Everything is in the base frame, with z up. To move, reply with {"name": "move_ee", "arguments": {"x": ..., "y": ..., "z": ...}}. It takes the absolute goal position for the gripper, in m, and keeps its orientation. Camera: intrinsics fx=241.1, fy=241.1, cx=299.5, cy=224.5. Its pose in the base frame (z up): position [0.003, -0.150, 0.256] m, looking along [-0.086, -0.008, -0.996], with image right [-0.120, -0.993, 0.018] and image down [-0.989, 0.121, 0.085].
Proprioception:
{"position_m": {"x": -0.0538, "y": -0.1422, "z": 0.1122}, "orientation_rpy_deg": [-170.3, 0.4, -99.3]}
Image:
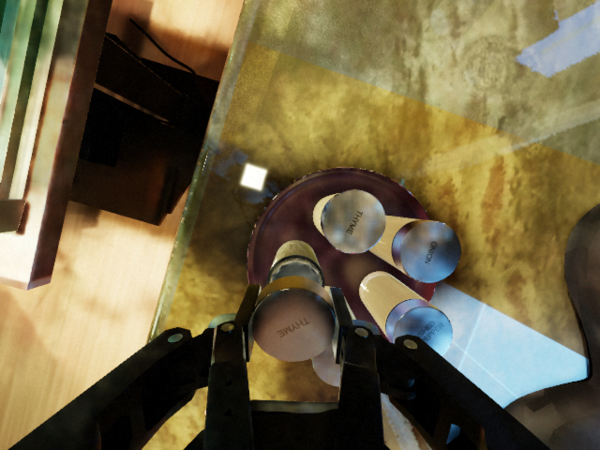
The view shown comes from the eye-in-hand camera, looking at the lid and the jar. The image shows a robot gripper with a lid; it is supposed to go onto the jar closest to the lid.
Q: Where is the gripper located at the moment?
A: {"x": -0.0538, "y": -0.1422, "z": 0.1122}

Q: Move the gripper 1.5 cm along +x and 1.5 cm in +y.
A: {"name": "move_ee", "arguments": {"x": -0.0388, "y": -0.1272, "z": 0.1122}}

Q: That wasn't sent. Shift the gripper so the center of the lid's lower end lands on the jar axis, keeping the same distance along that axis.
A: {"name": "move_ee", "arguments": {"x": -0.0540, "y": -0.1432, "z": 0.1122}}
